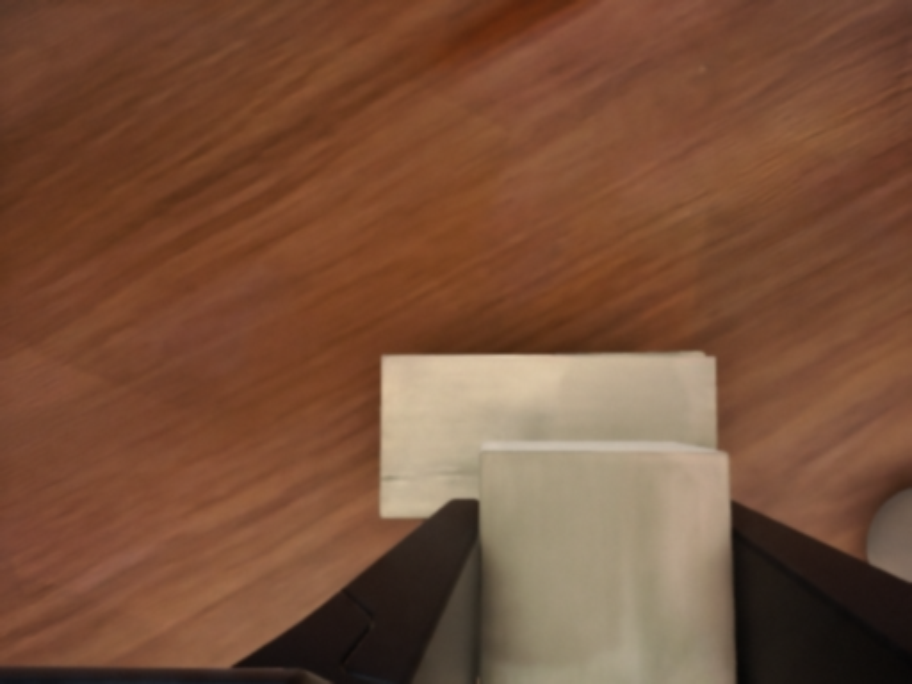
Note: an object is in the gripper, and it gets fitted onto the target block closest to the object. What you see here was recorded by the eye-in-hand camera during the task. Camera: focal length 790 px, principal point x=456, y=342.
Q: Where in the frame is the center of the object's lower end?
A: x=578, y=538
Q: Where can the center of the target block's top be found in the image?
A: x=549, y=436
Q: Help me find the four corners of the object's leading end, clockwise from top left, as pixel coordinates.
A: x=480, y=440, x=675, y=441, x=680, y=639, x=481, y=636
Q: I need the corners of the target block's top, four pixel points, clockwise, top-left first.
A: x=380, y=353, x=717, y=355, x=719, y=520, x=378, y=519
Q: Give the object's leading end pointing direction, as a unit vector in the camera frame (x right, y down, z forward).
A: [0.05, 0.09, 0.99]
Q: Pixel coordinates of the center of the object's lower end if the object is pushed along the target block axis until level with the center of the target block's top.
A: x=560, y=516
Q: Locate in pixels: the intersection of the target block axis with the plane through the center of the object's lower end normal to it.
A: x=565, y=444
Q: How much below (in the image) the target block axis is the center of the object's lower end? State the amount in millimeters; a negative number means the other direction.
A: 14.1
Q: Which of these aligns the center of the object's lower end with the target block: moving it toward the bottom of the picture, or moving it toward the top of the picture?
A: Up
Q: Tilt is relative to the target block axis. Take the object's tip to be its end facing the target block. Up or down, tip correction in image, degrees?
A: Up 2°
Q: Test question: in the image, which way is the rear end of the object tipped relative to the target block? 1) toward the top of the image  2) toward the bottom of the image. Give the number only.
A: 1
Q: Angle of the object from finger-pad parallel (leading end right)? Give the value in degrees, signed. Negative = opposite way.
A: 0
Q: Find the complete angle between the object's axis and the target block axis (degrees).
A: 3°
